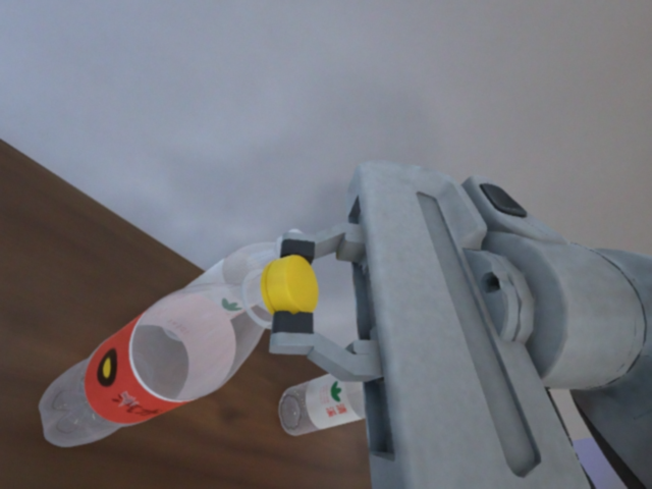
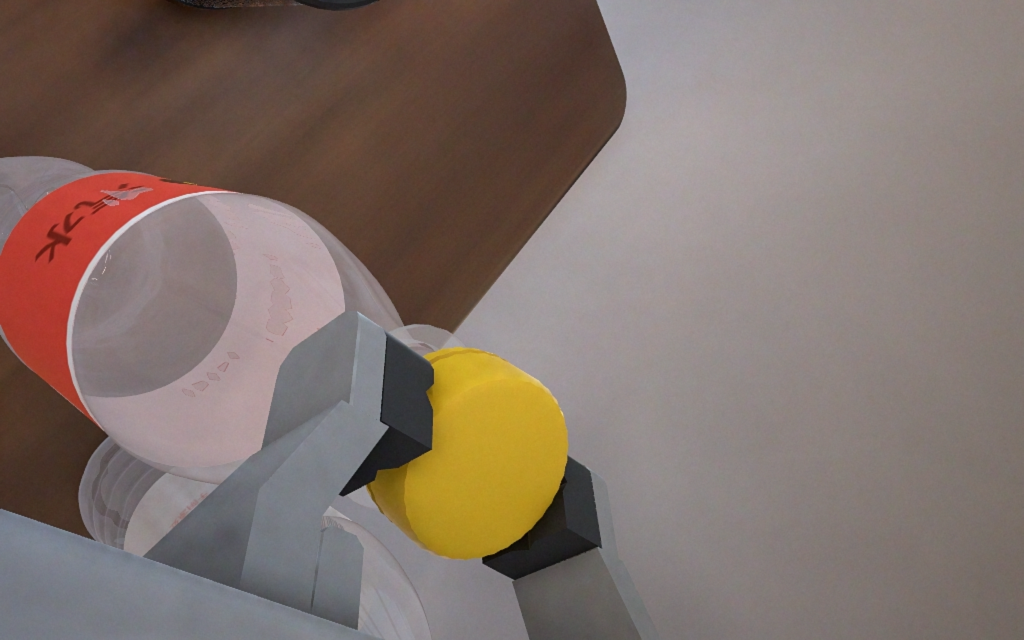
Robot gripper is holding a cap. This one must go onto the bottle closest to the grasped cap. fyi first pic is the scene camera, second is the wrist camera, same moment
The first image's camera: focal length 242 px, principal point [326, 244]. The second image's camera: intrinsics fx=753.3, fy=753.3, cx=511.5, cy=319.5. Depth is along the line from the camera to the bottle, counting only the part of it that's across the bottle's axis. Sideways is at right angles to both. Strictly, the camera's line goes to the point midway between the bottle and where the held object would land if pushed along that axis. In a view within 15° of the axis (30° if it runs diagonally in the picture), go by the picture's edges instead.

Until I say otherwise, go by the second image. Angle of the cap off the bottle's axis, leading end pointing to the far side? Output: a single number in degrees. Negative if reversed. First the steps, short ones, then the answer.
If it were straight, the cap would be seen about 47° from end-on
It's seen about 37° from end-on
Its back end leans 47 - 37 = 10° to the near side, so its leading end points to the far side
Answer: 10
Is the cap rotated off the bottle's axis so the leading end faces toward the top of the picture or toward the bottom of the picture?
Up
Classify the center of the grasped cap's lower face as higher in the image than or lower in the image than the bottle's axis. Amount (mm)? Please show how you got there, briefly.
Leading end at [446, 436], bottle at [413, 420]
Gap along the axis ≈ 8.8 mm
Pushed straight on, it lands at [413, 420]
Its miss has a component of 0.1 px toward the bottom of the picture
Scale that way ≈ 5.89 px/mm
Offset = 0.1 / 5.89 = 0.0 mm
Answer: 0.0 mm
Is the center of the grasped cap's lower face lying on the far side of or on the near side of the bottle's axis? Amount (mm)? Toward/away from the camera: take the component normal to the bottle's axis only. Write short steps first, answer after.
The second image: leading end at [446, 436], bottle at [413, 420]
The first image: leading end at [280, 289], bottle at [268, 296]
Let g be the gap along the axis, d the offset away from the second image's camera, and s the offset downward in the second image
s ≈ 0.0 mm
In the second image it looks 6.0 mm out along the axis: 0.69 g + 0.72 d = 6.0
In the first image it looks 0.1 mm across the axis (down is positive): -0.81 d + 0.59 s = 0.1
Solving: g = 8.8 mm, d = -0.1 mm
Answer: Near side, 0.1 mm
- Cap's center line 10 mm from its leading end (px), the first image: [297, 285]
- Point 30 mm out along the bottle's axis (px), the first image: [312, 271]
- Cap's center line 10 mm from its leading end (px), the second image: [478, 460]
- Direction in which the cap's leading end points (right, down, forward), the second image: [-0.55, -0.24, 0.80]
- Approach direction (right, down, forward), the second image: [-0.72, -0.21, 0.67]
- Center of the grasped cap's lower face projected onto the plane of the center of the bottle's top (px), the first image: [269, 296]
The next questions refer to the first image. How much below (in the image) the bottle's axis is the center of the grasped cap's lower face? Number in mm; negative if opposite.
0.1
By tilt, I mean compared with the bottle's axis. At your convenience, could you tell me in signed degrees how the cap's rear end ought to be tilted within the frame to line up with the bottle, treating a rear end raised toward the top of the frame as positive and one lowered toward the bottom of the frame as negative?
+12°
